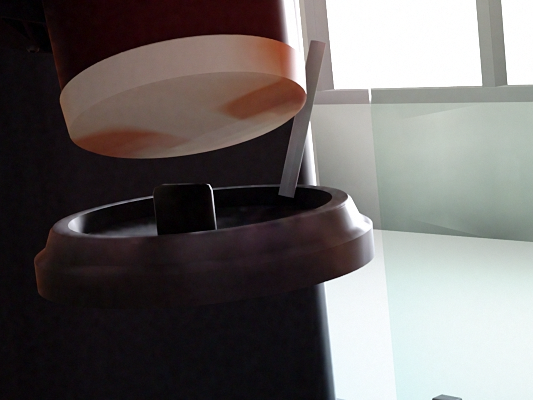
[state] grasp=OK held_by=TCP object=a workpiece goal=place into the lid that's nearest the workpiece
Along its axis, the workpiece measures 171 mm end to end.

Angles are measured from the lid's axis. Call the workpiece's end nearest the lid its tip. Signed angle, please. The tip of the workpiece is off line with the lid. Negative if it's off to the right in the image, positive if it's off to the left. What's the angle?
-3°

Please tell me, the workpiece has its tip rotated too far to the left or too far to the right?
Too far to the right.

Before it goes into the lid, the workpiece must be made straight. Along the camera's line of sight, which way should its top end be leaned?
Toward the camera
